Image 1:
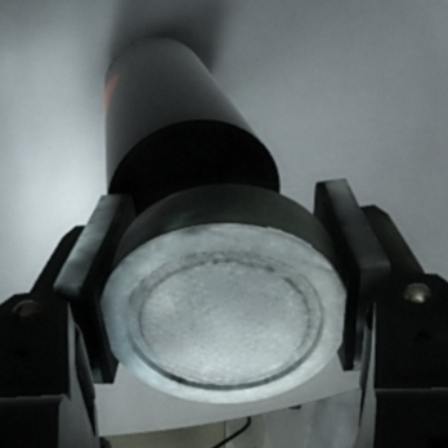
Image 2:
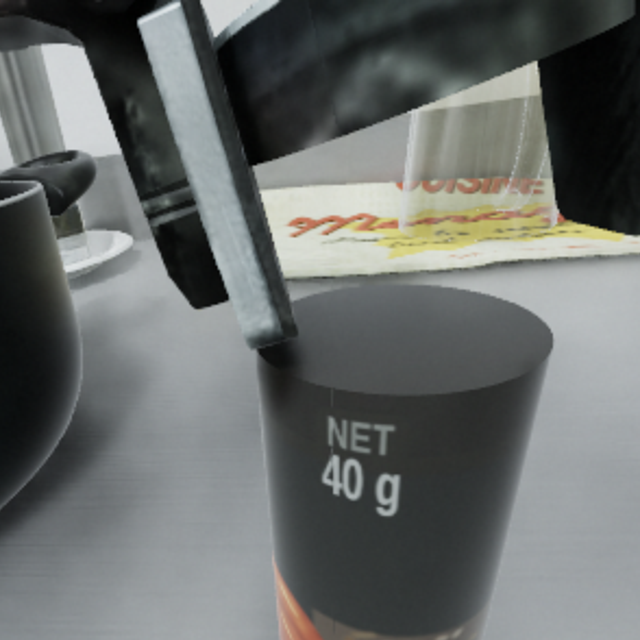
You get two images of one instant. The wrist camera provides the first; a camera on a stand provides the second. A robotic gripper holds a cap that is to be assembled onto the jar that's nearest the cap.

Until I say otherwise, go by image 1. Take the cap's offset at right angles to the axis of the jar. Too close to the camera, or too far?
Too far.
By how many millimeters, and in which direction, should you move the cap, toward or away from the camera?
0.6 mm toward the camera
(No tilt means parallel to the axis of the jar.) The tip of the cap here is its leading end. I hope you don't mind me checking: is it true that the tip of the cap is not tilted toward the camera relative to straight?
Yes
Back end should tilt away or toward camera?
away
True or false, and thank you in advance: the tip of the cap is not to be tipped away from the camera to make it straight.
True
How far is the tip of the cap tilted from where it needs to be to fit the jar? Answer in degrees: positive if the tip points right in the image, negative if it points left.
+12.9°
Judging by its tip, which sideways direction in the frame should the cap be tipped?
Left
